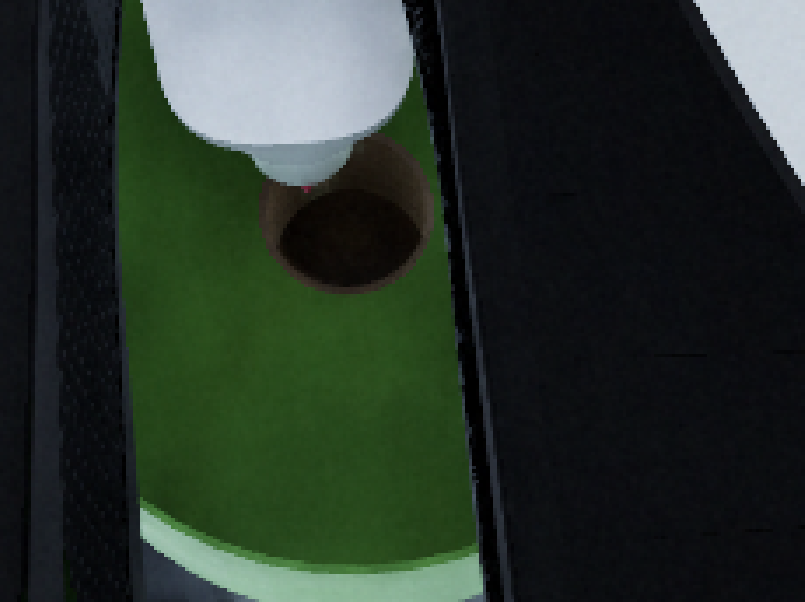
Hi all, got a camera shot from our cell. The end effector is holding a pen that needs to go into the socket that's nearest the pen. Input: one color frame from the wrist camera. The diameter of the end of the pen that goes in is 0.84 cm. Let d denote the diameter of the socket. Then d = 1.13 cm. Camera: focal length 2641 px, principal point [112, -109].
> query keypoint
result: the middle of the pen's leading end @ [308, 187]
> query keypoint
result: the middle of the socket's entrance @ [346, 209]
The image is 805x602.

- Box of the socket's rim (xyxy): [267, 134, 426, 286]
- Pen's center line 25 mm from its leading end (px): [283, 17]
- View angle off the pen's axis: 26°
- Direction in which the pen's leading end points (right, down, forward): [0.12, 0.52, 0.84]
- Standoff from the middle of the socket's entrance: 2 mm
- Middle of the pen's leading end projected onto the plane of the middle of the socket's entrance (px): [309, 194]

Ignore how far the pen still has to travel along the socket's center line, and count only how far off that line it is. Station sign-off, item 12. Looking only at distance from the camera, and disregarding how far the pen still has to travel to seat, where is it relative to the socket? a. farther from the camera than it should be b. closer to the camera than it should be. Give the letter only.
a

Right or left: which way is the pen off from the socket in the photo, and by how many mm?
Left, 3 mm

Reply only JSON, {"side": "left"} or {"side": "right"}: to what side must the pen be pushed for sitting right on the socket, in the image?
{"side": "right"}

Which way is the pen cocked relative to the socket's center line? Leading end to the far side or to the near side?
Near side
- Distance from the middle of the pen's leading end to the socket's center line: 3 mm
